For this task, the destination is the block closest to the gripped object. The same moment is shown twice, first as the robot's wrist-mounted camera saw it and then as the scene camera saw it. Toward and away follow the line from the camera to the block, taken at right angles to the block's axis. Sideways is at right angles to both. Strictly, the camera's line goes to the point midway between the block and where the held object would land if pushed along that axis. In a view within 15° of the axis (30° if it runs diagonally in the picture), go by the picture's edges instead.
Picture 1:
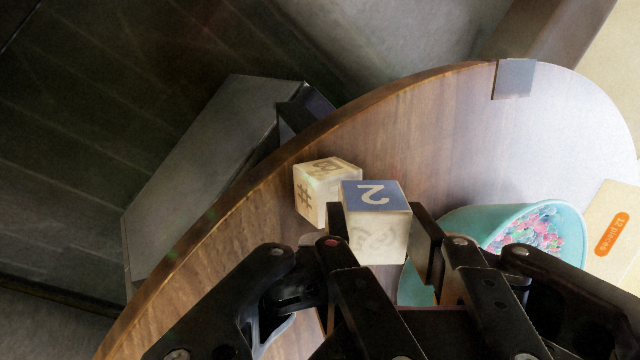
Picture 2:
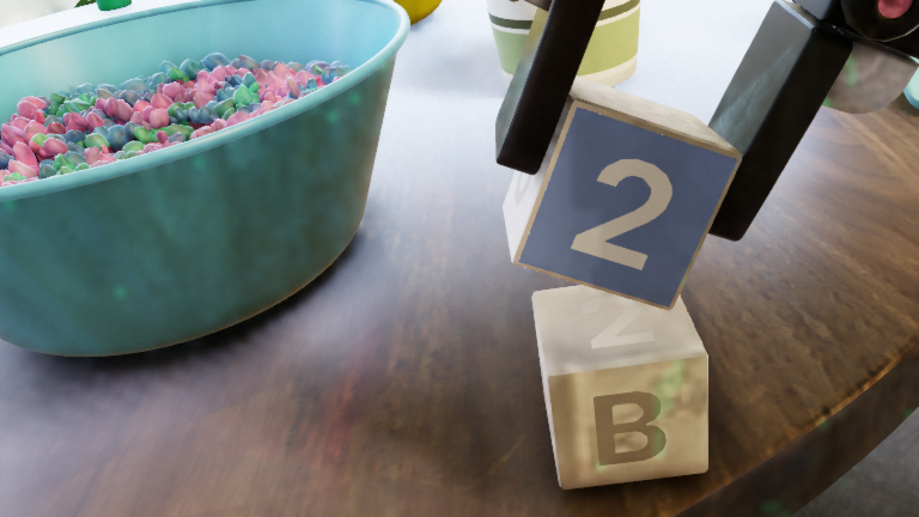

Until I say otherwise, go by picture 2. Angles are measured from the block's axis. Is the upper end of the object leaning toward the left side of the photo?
No

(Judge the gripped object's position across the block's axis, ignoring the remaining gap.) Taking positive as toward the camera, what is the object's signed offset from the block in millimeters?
+1.9 mm

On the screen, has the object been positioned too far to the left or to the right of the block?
It has been positioned too far to the left.

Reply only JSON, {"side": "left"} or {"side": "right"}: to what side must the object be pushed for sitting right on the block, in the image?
{"side": "right"}

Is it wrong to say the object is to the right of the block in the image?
Yes

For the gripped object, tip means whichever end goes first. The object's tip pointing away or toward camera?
toward

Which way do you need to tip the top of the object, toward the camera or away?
toward
